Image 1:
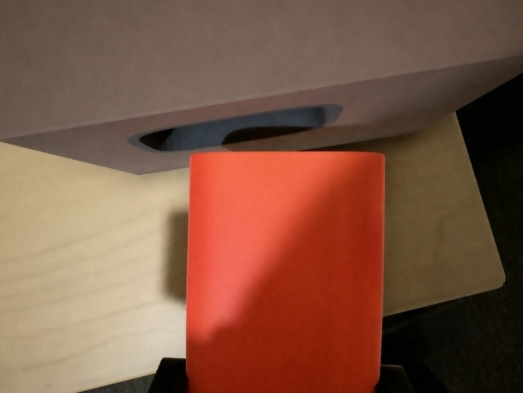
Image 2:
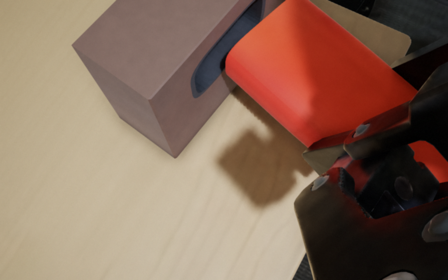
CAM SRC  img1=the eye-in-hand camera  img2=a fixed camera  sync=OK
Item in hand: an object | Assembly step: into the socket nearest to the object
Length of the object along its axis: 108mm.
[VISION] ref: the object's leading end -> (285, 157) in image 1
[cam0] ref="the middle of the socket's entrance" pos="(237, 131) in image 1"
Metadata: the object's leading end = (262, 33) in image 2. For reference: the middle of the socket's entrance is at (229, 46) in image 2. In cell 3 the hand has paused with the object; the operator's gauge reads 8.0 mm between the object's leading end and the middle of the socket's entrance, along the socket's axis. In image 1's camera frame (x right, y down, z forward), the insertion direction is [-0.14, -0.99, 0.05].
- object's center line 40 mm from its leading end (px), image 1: (282, 340)
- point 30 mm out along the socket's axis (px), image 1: (255, 260)
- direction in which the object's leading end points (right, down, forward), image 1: [0.02, -1.00, 0.03]
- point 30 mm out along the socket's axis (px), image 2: (294, 86)
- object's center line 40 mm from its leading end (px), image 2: (341, 101)
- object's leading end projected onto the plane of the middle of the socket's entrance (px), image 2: (245, 23)
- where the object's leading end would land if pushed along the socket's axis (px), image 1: (279, 121)
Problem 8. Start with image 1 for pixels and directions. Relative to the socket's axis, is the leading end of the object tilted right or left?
right
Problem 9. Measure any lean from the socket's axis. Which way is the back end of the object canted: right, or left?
It's canted left.
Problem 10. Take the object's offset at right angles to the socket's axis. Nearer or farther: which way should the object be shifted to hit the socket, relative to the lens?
Farther
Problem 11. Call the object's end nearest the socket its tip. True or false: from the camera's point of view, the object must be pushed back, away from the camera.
True
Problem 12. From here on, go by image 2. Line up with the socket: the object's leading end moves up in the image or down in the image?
down
